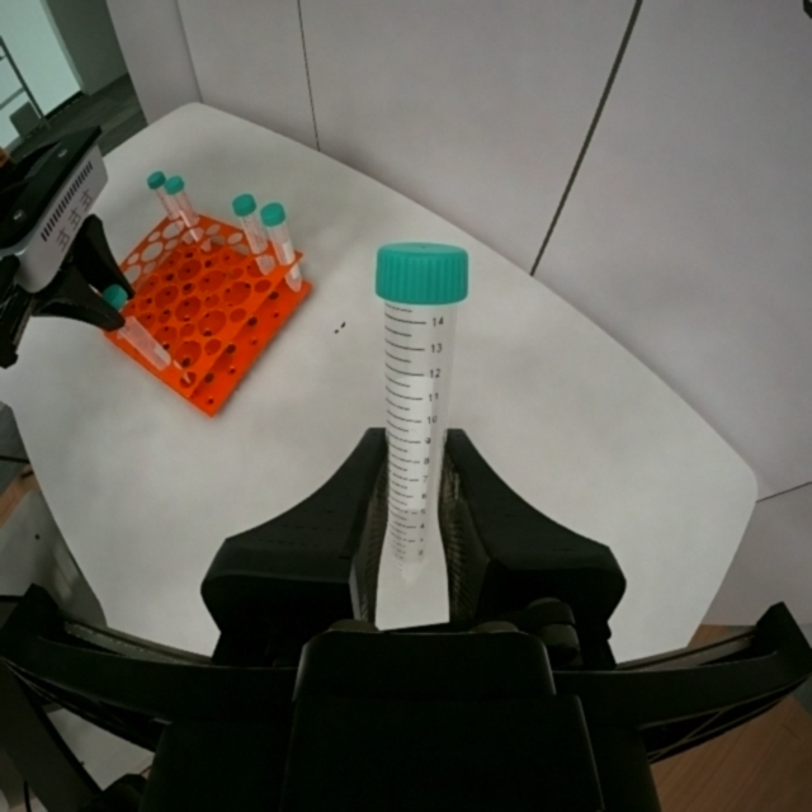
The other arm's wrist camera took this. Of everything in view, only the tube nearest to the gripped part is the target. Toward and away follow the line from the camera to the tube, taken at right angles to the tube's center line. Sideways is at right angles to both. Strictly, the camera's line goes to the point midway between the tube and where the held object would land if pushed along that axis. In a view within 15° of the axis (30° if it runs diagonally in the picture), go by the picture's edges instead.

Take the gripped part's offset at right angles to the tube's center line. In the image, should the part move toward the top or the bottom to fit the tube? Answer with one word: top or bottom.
bottom
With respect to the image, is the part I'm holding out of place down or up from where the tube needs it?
up
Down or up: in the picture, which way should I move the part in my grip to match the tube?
down
